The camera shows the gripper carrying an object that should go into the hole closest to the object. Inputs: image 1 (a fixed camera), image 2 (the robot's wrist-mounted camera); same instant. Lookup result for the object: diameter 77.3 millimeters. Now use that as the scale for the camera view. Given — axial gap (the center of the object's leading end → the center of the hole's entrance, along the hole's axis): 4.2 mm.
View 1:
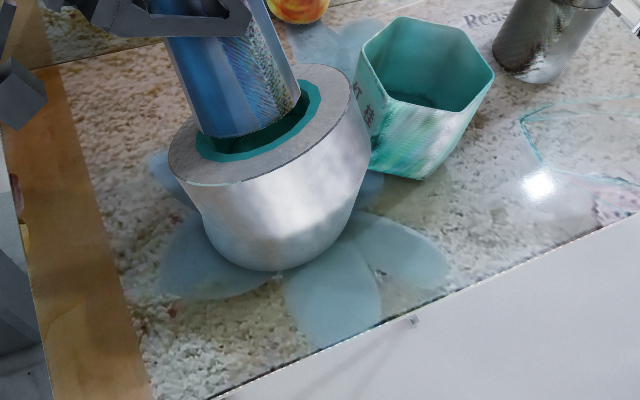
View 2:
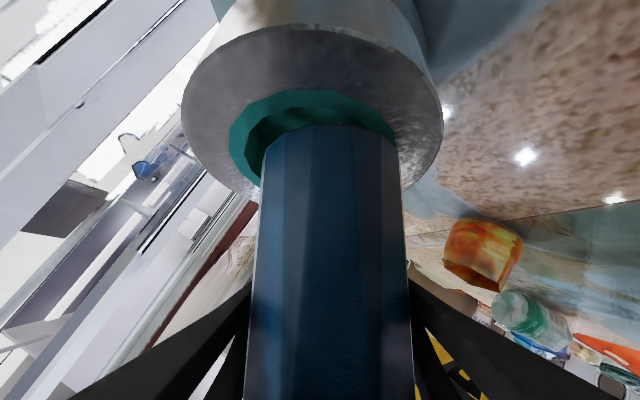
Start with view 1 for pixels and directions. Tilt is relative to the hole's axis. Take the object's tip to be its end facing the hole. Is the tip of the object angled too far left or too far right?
Too far left

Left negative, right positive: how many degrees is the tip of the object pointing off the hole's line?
-4°

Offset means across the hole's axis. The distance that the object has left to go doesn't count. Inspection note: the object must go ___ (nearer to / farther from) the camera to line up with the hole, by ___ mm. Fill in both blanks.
Nearer to, 10 mm

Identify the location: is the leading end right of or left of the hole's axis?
left

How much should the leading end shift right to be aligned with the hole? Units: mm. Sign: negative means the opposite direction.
2

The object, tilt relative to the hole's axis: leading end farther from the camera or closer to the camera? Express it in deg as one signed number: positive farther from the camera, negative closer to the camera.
-1

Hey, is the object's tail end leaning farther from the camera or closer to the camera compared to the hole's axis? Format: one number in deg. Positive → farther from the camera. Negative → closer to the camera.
1
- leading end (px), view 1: (249, 107)
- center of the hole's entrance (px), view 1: (256, 117)
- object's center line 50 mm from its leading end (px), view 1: (222, 42)
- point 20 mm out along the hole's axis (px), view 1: (244, 93)
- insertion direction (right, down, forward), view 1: [0.33, 0.71, 0.63]
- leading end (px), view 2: (330, 170)
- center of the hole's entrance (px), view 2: (312, 164)
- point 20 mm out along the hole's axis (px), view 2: (311, 192)
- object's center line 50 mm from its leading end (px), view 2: (329, 256)
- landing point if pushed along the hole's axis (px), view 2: (330, 165)
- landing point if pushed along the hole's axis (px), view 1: (251, 112)
